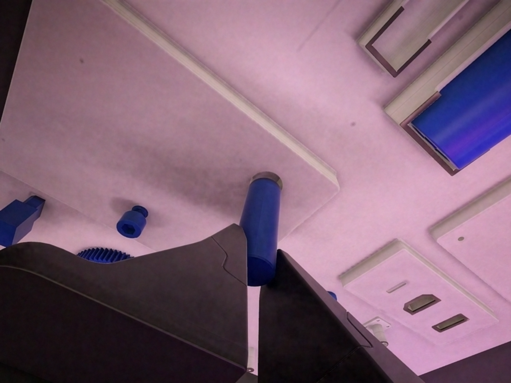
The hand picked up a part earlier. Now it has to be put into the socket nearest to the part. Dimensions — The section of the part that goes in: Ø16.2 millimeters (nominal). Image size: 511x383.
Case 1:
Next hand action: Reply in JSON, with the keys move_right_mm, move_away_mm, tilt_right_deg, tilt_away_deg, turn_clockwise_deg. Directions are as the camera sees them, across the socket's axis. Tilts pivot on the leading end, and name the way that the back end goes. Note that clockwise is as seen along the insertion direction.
{"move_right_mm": 0.6, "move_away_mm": 1.9, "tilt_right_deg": 4, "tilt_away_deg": 0, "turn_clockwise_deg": 0}
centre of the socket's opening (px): [266, 185]
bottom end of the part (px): [264, 191]
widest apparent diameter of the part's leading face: 33 px
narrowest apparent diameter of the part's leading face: 27 px
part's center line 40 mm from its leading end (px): [255, 251]
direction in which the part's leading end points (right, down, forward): [0.12, -0.55, 0.82]
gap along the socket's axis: 8 mm
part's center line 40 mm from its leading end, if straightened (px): [262, 251]
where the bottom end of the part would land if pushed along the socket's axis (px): [264, 182]
